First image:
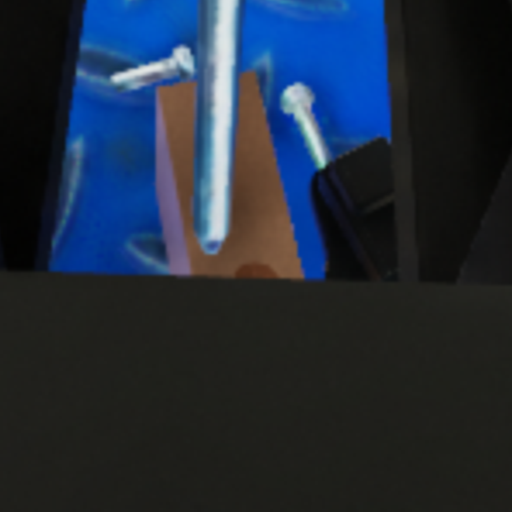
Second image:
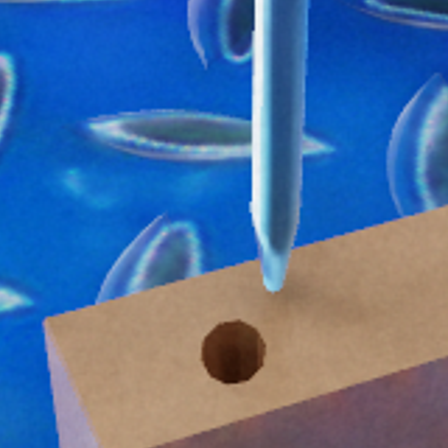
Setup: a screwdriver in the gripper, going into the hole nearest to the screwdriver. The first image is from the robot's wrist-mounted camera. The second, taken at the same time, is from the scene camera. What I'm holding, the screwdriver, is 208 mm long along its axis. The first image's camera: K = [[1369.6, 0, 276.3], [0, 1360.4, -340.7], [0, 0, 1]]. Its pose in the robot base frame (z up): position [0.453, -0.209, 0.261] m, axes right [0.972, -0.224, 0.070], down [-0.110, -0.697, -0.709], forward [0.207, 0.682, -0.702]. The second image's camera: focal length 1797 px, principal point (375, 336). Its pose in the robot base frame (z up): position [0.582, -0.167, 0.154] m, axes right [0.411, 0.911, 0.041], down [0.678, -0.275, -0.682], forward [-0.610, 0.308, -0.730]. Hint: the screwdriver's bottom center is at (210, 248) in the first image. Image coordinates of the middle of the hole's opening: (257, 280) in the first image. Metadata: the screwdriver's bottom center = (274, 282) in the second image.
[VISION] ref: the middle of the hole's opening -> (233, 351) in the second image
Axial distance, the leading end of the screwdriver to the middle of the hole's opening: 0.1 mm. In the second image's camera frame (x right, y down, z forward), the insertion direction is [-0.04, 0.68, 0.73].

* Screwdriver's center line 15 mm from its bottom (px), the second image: (274, 154)
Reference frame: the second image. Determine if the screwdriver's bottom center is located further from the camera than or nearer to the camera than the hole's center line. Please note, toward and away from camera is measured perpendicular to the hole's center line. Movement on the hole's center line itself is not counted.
Further
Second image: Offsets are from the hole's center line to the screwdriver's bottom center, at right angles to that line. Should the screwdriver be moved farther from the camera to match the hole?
No
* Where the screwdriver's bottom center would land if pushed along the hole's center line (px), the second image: (274, 283)
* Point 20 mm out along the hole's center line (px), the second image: (229, 177)
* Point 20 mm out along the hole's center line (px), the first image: (265, 228)
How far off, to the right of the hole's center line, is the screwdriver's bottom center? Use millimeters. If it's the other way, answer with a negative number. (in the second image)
3.6
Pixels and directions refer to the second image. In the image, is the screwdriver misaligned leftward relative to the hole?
No
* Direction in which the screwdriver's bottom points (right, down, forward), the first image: [-0.06, 0.71, 0.70]
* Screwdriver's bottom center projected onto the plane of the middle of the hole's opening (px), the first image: (210, 249)
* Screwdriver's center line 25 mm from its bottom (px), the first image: (215, 179)
